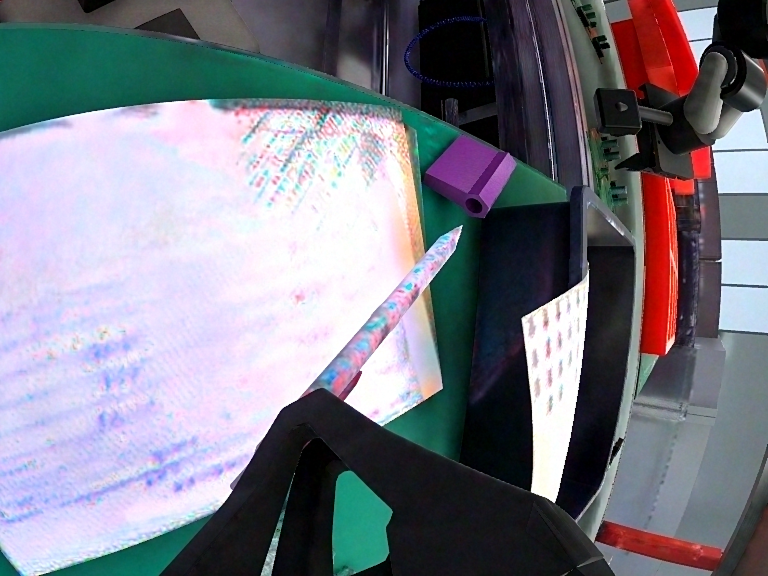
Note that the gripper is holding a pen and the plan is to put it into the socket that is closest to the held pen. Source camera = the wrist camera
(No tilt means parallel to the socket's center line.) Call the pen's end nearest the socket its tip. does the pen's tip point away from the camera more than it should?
yes
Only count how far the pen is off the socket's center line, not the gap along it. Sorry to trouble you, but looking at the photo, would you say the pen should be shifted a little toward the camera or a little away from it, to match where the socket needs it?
away
